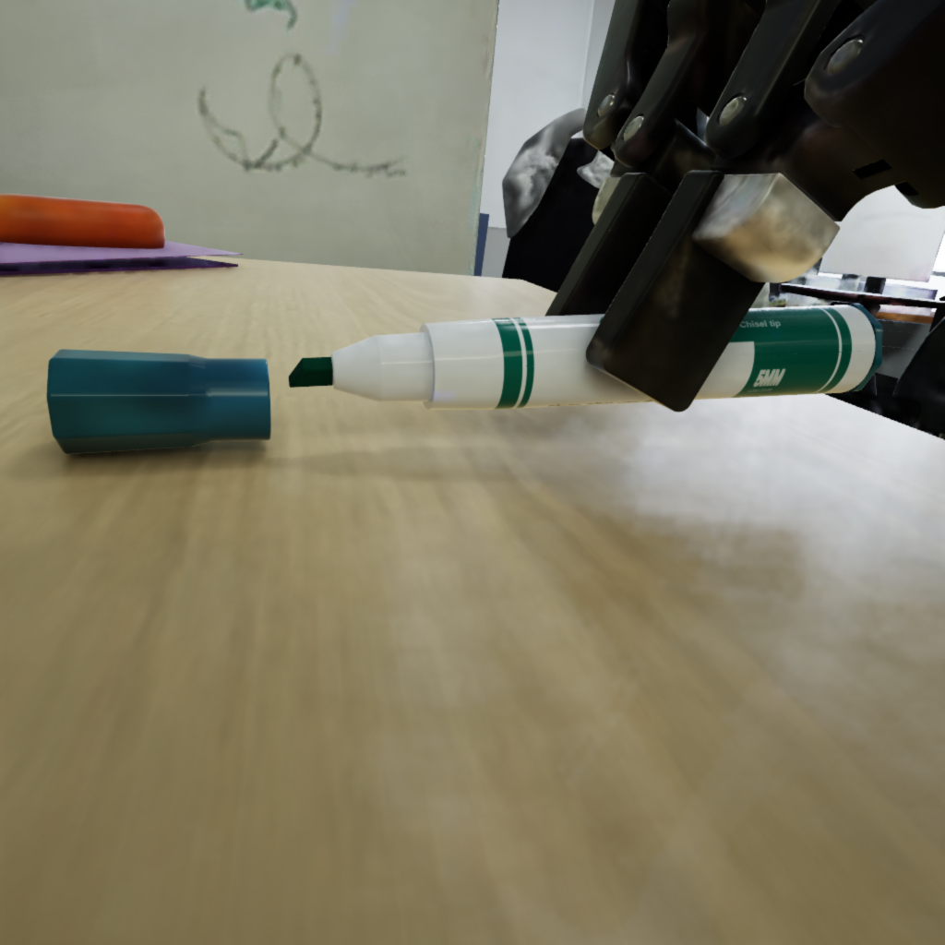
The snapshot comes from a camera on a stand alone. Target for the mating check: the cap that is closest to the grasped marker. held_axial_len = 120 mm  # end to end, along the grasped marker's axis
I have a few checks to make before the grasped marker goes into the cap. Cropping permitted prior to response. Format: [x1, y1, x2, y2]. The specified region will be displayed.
[240, 290, 450, 500]
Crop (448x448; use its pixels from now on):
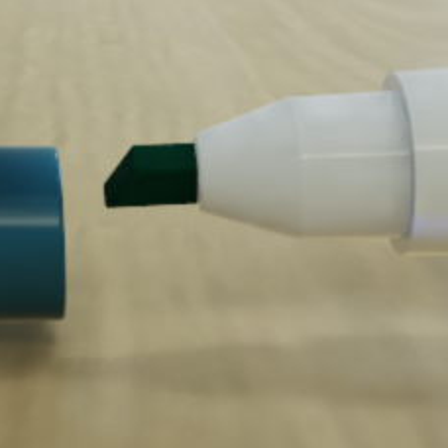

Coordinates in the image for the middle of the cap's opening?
[60, 233]

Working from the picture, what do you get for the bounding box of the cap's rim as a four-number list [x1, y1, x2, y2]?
[56, 157, 65, 310]

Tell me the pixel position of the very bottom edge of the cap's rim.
[64, 310]

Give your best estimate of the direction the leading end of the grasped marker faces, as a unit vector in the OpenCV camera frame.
[-0.96, 0.08, -0.26]

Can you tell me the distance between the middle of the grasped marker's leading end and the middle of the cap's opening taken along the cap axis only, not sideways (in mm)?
3.4 mm

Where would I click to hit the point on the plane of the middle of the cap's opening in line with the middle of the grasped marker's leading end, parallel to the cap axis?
[60, 184]

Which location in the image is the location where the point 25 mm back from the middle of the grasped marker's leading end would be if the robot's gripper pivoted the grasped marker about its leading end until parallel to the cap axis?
[395, 184]

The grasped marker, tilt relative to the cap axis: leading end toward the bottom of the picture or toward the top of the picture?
down

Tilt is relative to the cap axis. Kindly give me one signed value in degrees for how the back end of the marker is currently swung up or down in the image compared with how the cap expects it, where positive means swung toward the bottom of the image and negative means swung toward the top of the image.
-2°

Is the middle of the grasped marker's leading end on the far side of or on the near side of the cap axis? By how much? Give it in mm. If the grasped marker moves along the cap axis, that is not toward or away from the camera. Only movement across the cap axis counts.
Unclear from this view: somewhere between 11.0 mm to the near side and 5.0 mm to the far side. I'd look again from closer, or from another side.

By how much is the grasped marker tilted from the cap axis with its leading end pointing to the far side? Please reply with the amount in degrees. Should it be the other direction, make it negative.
3

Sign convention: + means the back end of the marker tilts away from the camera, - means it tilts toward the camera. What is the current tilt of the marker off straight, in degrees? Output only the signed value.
-3
